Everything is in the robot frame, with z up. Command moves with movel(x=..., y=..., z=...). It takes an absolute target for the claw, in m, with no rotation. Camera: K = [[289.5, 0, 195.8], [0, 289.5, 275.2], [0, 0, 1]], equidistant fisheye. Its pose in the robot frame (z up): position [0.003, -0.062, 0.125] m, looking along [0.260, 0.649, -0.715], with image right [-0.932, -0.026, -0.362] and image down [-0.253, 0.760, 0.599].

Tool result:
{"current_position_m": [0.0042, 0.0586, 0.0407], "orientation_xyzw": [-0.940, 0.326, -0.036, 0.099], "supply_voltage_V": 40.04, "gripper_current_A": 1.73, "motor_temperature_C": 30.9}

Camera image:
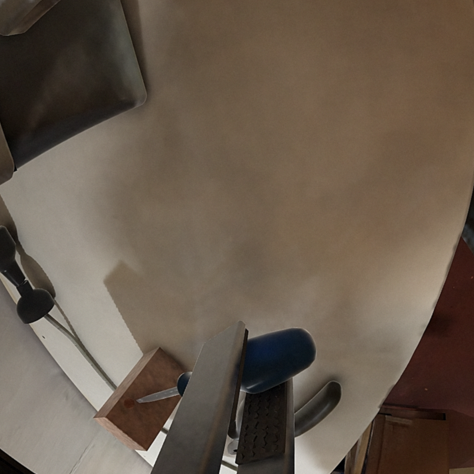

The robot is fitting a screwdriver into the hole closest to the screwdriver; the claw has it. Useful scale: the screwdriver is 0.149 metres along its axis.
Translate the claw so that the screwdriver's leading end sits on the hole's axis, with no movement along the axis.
movel(x=0.0081, y=0.0556, z=0.0459)
